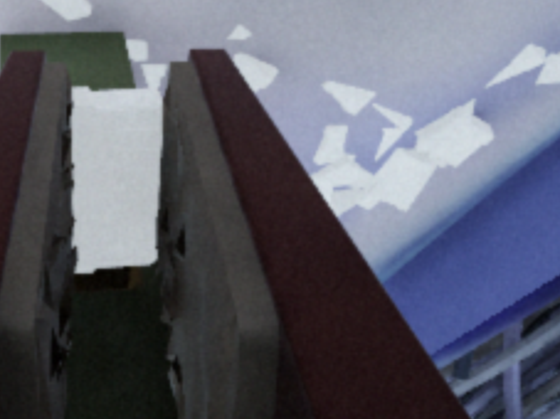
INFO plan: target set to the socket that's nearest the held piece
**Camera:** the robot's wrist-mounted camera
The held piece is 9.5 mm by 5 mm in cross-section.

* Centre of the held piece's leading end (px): [113, 259]
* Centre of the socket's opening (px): [92, 269]
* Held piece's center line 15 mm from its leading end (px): [115, 142]
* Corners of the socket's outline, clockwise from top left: [46, 251], [133, 247], [140, 288], [48, 292]
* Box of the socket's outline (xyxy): [46, 247, 140, 292]
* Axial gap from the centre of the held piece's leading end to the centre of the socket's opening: 1.2 mm
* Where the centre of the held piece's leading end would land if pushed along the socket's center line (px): [112, 265]

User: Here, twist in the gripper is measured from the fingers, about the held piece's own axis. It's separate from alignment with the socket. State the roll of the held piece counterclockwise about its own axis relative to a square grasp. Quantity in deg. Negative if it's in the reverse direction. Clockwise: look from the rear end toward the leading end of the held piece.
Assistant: 7

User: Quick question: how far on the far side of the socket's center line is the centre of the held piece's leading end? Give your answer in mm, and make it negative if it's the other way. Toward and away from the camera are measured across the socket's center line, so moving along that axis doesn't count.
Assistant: 0.8

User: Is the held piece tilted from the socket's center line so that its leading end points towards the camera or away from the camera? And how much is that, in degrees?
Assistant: 15° towards

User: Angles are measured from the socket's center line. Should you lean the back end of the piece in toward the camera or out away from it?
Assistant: toward

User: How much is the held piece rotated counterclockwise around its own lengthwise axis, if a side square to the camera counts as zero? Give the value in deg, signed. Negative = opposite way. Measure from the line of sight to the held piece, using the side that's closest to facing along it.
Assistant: 9

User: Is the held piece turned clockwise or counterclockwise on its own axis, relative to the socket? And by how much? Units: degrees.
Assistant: 1° counterclockwise

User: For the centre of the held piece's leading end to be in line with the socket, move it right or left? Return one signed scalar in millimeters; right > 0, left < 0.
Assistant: -2.3

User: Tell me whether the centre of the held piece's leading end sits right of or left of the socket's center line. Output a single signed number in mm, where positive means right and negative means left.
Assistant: 2.3

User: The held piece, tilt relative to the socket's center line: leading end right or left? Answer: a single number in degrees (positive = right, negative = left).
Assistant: 4

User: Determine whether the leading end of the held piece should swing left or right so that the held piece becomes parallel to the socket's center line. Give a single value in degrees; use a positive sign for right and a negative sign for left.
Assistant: -4
